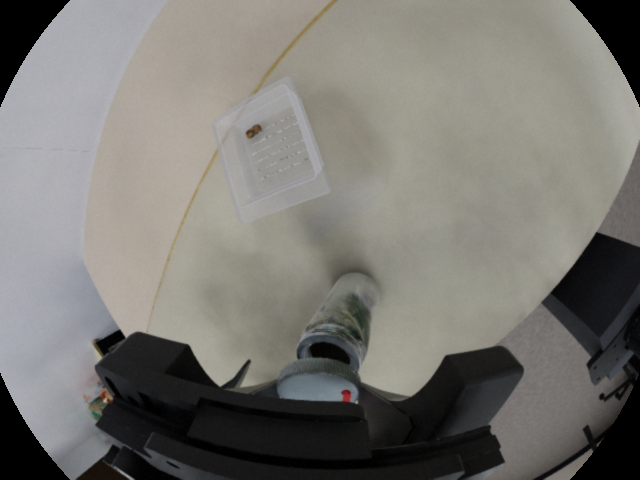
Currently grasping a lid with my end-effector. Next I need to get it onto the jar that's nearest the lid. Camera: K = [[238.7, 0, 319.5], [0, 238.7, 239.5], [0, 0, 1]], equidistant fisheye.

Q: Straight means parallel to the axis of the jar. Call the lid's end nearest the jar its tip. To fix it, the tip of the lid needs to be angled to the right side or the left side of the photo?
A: It needs to be angled to the right side.
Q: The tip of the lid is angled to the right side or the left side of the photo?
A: It is angled to the left side.
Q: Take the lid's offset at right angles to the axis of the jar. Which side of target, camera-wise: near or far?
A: Far.
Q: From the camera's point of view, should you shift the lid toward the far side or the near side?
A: The near side
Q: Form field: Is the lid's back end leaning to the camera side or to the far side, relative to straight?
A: The back end leans 6° to the far side.
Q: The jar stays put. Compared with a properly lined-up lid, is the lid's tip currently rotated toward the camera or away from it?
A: The tip is rotated 6° toward the camera.
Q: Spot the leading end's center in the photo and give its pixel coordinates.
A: (319, 381)
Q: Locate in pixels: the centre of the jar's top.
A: (327, 361)
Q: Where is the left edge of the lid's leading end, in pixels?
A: (278, 373)
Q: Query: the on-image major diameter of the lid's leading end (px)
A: 82
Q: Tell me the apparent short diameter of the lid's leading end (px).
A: 43
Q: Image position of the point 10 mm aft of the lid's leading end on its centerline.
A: (318, 394)
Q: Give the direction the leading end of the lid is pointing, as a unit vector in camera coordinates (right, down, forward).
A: [0.05, -0.39, 0.92]
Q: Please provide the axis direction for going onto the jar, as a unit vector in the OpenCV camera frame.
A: [0.31, -0.21, 0.93]
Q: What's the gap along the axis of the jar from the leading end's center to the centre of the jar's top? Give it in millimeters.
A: 15.0 mm
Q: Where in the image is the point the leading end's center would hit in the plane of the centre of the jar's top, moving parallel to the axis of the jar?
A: (326, 366)
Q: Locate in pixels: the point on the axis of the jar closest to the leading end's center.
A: (320, 375)
